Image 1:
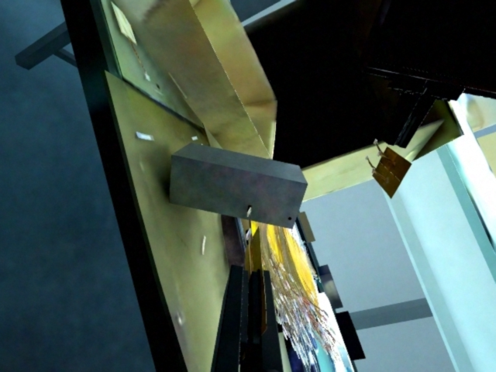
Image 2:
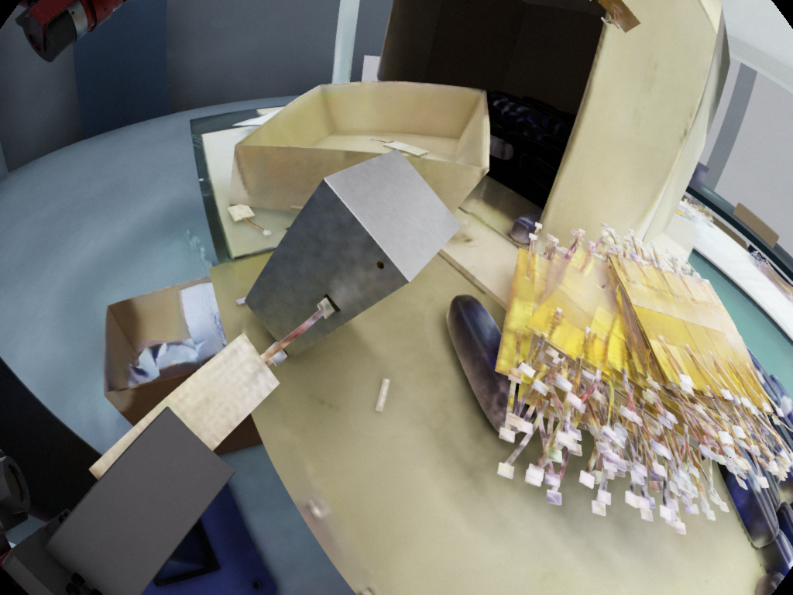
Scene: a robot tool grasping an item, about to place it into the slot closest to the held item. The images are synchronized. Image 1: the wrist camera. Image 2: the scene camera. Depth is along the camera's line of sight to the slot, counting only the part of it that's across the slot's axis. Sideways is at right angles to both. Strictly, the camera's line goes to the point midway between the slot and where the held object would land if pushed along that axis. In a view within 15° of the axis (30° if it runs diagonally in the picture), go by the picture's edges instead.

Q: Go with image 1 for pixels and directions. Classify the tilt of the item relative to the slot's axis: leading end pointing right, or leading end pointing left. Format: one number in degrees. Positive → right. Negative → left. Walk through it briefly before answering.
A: Leading end at [249, 210]
50 mm back along its center line: [250, 245]
If it were straight, that would be at [244, 245]
The difference has a component of 6.3 px right
At about 1.44 px/mm, that's 6.3 / 1.44 = 4.4 mm
Its back end leans asin(4.4 / 50) = 5° that way, so its leading end points left
Answer: -5

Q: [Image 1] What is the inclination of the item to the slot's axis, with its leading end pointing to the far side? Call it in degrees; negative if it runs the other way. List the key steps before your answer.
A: Leading end at [249, 210]
50 mm back along its center line: [250, 245]
If it were straight, that would be at [244, 245]
The difference has a component of 1.0 px to the near side
At about 1.16 px/mm, that's 1.0 / 1.16 = 0.9 mm
Its back end leans asin(0.9 / 50) = 1° that way, so its leading end points to the far side
Answer: 1

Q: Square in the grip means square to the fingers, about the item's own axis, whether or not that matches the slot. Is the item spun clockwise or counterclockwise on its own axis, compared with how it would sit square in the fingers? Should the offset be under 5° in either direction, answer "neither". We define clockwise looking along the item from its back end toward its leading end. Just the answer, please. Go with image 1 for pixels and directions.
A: Clockwise

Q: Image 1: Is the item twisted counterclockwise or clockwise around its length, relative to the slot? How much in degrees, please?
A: Clockwise, 14°
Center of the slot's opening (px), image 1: [249, 209]
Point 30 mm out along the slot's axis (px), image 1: [246, 228]
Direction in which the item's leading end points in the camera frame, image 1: [-0.01, -0.38, 0.92]
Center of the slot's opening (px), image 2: [332, 303]
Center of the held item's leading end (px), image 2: [330, 304]
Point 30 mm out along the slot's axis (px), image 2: [285, 345]
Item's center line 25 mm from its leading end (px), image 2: [292, 336]
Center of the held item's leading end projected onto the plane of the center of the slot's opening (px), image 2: [331, 303]
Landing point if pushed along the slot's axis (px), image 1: [249, 209]
